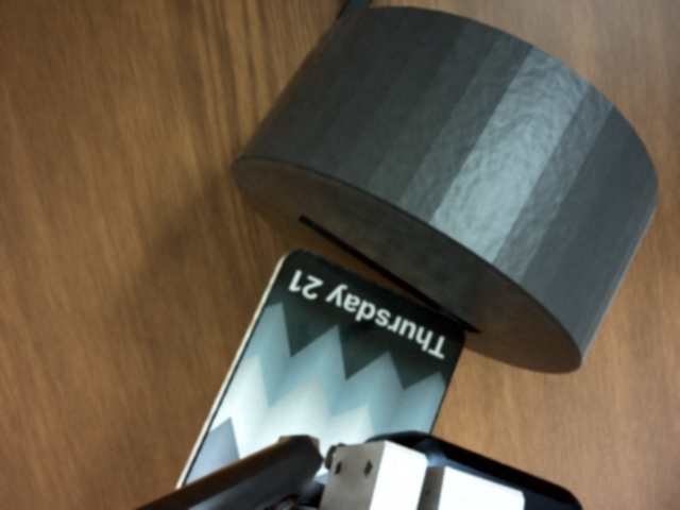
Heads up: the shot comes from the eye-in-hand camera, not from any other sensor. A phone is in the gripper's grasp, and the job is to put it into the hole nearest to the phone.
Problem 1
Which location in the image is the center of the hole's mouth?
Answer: (390, 276)

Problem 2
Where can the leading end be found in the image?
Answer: (382, 285)

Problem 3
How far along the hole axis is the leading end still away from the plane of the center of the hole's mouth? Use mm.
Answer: 4.7 mm

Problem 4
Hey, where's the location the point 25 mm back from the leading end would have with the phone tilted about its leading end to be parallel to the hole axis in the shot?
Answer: (345, 347)

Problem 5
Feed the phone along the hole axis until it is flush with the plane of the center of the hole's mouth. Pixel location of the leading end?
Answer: (389, 273)

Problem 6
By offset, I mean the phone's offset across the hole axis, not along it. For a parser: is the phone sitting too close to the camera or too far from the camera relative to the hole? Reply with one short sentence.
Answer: It is too close to the camera.

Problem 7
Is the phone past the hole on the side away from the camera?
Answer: No

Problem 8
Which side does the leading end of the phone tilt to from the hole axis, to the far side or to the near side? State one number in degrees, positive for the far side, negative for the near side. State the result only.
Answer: -2

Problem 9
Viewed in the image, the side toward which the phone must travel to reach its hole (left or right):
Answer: Right

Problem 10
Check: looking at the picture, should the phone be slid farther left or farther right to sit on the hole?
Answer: Farther right

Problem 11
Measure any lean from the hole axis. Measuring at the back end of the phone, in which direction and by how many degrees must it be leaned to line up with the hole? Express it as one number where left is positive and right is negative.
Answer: +8°

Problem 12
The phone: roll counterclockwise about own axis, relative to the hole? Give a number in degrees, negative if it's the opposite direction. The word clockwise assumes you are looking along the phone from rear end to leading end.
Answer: -2
